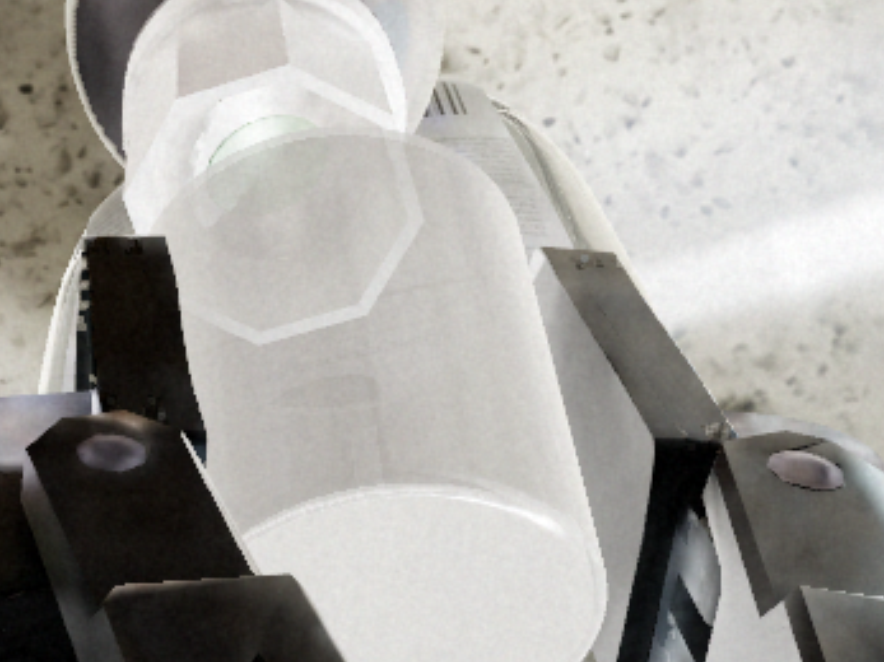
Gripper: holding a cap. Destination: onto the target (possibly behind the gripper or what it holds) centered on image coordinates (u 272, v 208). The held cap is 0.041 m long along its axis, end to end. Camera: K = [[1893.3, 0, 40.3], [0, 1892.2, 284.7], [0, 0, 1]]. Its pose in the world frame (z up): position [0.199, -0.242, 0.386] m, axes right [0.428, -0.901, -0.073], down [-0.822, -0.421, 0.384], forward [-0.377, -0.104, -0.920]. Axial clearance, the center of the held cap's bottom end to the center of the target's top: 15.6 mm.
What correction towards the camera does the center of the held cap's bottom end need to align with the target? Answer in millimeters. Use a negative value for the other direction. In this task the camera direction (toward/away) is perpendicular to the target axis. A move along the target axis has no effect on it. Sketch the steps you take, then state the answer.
Leading end at (327,280), target at (272,208)
Gap along the axis ≈ 15.6 mm
Pushed straight on, it lands at (317,221)
Its miss has a component of 19.3 px away from the camera
Scale that way ≈ 9.29 px/mm
Offset = 19.3 / 9.29 = 2.1 mm
Answer: 2.1

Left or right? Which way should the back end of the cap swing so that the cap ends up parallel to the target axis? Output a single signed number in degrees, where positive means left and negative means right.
1

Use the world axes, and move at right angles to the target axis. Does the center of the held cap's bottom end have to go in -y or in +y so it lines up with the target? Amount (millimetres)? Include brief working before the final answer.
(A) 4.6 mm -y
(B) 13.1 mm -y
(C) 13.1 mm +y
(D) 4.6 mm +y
Move right ≈ -4.2 mm, along [0.59, -0.81, 0.00]
Move away from the camera ≈ -2.1 mm, along [-0.81, -0.59, 0.00]
y: -4.2 × -0.81 + -2.1 × -0.59 = 4.6 mm
Answer: D

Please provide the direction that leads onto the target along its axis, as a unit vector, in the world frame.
[0.00, 0.00, -1.00]

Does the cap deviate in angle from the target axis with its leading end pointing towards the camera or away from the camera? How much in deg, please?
towards, 19°

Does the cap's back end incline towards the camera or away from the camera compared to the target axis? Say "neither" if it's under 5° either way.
away

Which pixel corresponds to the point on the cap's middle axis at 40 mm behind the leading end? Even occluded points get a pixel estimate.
(389,621)

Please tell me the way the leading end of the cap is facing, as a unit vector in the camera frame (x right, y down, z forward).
[-0.01, -0.66, 0.75]

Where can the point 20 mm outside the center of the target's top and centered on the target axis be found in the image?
(281,284)

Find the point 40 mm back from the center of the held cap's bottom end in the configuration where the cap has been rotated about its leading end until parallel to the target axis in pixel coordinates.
(363,487)
